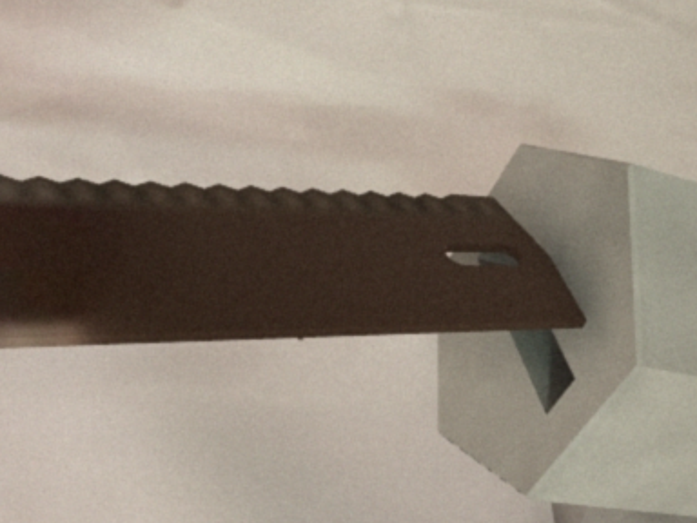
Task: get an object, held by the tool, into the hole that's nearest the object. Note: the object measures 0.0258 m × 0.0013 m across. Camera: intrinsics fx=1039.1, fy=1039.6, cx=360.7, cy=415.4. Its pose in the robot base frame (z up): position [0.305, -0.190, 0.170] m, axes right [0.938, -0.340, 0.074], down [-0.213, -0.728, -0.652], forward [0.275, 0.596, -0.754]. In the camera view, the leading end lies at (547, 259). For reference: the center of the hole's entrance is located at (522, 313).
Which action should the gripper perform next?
Tilt the object's tail end 10 degrees up in the image and 5 degrees away from the camera, pivoting on its leading end. Turn it 3 degrees clockwise, as seen from its tail end. Move the object 7.8 mm down in the image and 5.1 mm away from the camera. Then guide it straight in.
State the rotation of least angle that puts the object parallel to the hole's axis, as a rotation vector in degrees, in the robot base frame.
[-3, 6, -9]
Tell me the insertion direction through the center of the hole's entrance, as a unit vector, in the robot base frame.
[0.93, -0.12, -0.35]
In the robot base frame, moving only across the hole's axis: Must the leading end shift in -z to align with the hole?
yes
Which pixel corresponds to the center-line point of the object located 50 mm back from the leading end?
(190, 256)
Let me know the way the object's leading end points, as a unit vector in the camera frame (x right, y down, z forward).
[0.87, -0.07, 0.49]
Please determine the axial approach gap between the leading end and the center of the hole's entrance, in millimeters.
1.6 mm
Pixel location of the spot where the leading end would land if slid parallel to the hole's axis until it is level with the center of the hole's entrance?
(557, 261)
